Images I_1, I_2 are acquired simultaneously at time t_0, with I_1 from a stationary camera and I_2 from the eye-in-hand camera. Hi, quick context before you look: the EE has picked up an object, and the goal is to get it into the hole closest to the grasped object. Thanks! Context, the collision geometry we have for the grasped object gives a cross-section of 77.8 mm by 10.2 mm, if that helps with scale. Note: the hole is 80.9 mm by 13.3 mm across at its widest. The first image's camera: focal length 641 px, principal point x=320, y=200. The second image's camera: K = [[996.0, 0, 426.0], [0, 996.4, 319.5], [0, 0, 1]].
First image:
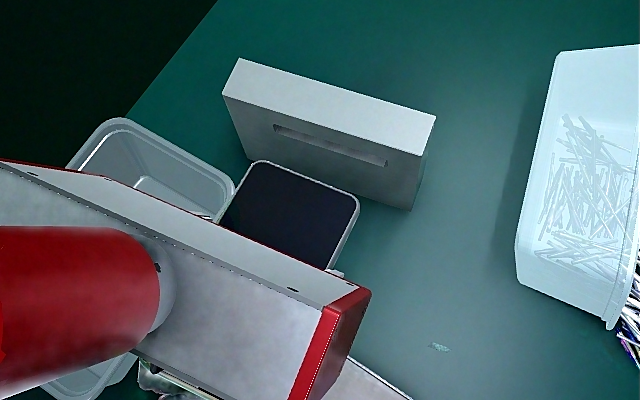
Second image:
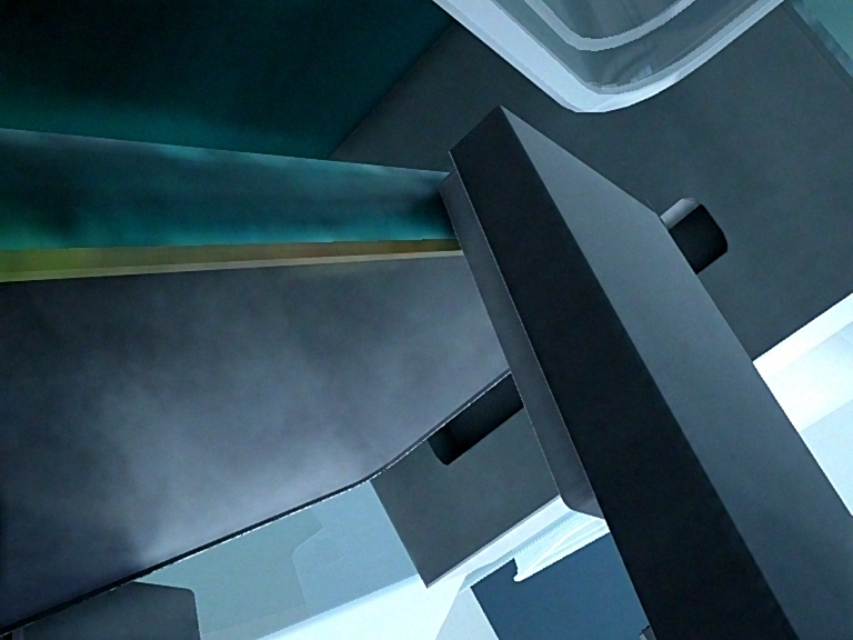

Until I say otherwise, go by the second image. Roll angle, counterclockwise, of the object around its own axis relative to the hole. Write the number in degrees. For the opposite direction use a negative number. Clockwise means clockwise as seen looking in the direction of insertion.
0

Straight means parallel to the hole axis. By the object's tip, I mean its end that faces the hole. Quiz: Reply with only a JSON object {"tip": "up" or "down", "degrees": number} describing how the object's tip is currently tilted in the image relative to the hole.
{"tip": "up", "degrees": 4}

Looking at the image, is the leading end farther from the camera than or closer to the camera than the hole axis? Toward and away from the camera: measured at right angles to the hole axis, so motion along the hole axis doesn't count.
closer

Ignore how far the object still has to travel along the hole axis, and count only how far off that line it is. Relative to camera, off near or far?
Near

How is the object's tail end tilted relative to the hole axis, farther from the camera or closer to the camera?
closer

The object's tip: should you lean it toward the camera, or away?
toward

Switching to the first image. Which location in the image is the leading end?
x=309, y=179

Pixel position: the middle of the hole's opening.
x=329, y=145

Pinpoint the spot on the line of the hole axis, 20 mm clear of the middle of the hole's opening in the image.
x=318, y=171

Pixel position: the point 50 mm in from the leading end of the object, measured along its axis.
x=274, y=244

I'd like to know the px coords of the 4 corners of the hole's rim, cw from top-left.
x=272, y=123, x=388, y=159, x=387, y=168, x=274, y=132

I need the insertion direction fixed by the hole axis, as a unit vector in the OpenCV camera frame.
[0.36, -0.88, 0.32]

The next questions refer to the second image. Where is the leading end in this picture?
x=500, y=348

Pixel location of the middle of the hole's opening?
x=556, y=341

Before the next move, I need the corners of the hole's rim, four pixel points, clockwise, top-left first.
x=414, y=418, x=692, y=190, x=733, y=246, x=443, y=469

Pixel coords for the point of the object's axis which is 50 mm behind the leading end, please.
x=347, y=387

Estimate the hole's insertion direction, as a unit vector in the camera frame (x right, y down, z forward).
[0.59, -0.03, 0.81]

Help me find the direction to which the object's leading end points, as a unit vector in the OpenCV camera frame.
[0.48, -0.08, 0.87]

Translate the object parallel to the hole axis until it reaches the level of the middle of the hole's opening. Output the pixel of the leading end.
x=573, y=341

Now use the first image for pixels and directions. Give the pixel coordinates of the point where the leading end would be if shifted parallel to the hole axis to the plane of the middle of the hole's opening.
x=324, y=142

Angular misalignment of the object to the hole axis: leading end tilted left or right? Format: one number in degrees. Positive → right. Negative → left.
5

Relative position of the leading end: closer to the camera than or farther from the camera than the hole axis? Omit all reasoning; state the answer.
closer
